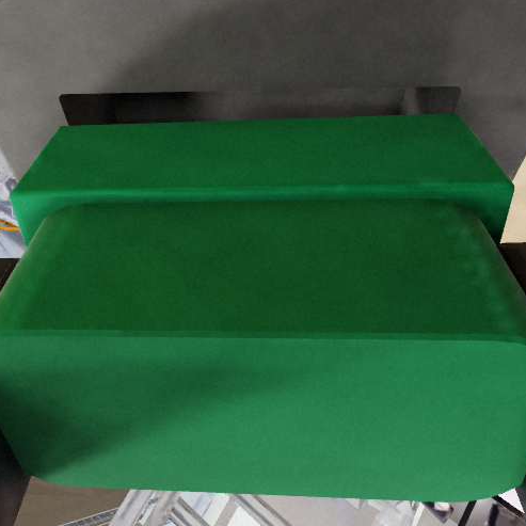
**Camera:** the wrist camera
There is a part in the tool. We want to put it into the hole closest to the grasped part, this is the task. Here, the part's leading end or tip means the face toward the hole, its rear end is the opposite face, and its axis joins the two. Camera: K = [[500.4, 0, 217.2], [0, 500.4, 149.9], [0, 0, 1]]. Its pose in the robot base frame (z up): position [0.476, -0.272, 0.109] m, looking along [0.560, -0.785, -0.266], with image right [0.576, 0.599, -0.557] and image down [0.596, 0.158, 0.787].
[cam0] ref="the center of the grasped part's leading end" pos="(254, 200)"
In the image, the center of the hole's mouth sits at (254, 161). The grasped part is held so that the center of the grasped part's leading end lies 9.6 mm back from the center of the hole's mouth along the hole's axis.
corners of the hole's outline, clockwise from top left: (57, 94), (463, 86), (416, 217), (102, 217)
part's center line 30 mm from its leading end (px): (252, 348)
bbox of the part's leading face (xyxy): [56, 112, 462, 268]
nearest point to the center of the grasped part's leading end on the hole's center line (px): (255, 202)
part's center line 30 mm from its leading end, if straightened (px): (255, 381)
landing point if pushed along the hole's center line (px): (254, 160)

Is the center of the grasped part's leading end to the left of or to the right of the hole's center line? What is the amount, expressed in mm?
left, 0.1 mm

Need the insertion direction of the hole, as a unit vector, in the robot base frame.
[0.00, -0.64, -0.77]

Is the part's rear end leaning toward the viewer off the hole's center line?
yes

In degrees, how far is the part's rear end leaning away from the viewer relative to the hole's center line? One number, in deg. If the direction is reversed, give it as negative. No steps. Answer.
-15

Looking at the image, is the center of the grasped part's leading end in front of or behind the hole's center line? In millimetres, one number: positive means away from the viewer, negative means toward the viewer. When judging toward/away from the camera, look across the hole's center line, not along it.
-0.4

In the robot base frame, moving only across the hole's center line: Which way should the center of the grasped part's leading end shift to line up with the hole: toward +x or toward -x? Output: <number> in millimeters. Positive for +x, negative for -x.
0.4

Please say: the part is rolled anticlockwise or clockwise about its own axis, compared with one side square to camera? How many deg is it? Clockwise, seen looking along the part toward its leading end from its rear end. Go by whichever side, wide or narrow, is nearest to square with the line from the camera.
anticlockwise, 3°

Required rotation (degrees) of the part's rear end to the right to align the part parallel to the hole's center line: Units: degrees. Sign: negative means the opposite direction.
1

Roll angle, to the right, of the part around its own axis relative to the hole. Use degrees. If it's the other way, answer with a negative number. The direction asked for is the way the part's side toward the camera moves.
-1

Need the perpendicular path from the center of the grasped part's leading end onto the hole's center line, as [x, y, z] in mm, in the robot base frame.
[0.4, -0.1, 0.1]
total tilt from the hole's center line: 15°
